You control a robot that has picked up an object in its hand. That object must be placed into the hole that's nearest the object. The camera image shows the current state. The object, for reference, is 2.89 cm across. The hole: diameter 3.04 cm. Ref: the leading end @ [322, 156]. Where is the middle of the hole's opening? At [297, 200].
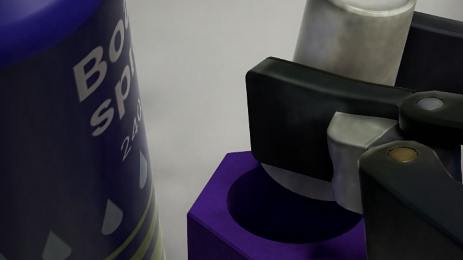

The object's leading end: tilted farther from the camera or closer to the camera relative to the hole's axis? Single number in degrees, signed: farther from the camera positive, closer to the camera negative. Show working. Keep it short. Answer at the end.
If it were straight, the object would be seen about 55° from end-on
It's seen about 50° from end-on
Its tail end leans 55 - 50 = 5° closer to the camera, so its leading end points farther from the camera
Final answer: 5

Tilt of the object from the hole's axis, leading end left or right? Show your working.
Leading end at [322, 156]
30 mm back along its center line: [349, 48]
If it were straight, that would be at [326, 37]
The difference has a component of 22.6 px right
At about 4.87 px/mm, that's 22.6 / 4.87 = 4.6 mm
Its tail end leans asin(4.6 / 30) = 9° that way, so its leading end points left
Final answer: Left

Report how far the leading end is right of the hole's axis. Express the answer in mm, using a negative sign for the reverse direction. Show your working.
Leading end at [322, 156], hole at [297, 200]
Gap along the axis ≈ 6.3 mm
Pushed straight in, it lands at [321, 180]
Its miss has a component of 23.4 px right
Scale that way ≈ 4.6 px/mm
Offset = 23.4 / 4.6 = 5.1 mm
Final answer: 5.1

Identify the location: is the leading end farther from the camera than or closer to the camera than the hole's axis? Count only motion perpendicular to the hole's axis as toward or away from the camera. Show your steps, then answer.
Leading end at [322, 156], hole at [297, 200]
Gap along the axis ≈ 6.3 mm
Pushed straight in, it lands at [321, 180]
Its miss has a component of 21.0 px farther from the camera
Scale that way ≈ 2.7 px/mm
Offset = 21.0 / 2.7 = 7.8 mm
Final answer: Farther
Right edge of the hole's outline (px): [367, 203]
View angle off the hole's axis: 54°
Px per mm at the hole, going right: 4.6
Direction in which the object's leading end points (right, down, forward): [-0.19, 0.72, 0.67]
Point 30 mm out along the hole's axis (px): [300, 82]
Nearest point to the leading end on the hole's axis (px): [297, 176]
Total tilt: 11°
